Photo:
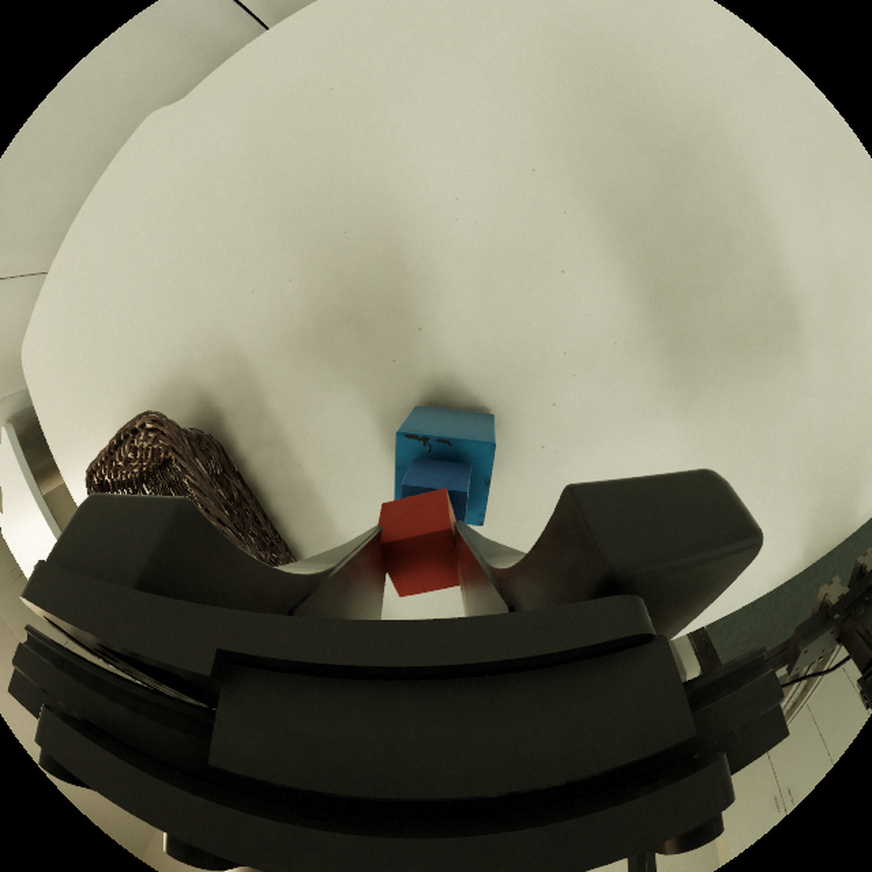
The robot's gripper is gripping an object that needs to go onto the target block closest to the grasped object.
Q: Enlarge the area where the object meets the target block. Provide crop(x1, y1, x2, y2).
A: crop(330, 440, 500, 610)
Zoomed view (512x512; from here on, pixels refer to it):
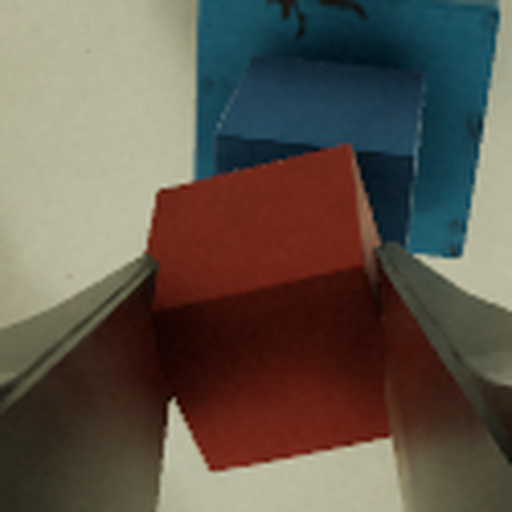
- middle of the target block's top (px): (308, 230)
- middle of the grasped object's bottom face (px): (280, 247)
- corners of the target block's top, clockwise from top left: (212, 132), (417, 156), (398, 320), (212, 295)
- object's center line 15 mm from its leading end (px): (280, 311)
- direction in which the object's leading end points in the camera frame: [-0.03, -0.36, 0.93]
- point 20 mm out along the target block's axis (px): (285, 311)
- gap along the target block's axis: 5.0 mm
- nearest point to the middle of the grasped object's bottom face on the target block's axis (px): (303, 249)
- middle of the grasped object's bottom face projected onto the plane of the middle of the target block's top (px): (286, 229)
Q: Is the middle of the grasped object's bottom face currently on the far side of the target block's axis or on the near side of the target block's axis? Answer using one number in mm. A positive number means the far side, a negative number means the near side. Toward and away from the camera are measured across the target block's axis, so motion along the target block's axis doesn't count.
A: 0.9
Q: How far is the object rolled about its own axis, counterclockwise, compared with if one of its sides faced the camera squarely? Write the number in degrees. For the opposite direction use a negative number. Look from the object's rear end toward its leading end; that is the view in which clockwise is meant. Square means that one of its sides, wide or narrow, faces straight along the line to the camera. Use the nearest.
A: 16
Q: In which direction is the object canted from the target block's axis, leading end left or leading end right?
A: left
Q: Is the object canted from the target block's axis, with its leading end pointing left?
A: yes
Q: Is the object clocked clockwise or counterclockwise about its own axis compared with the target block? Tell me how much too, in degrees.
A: 18° counterclockwise
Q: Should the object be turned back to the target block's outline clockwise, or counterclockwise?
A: clockwise
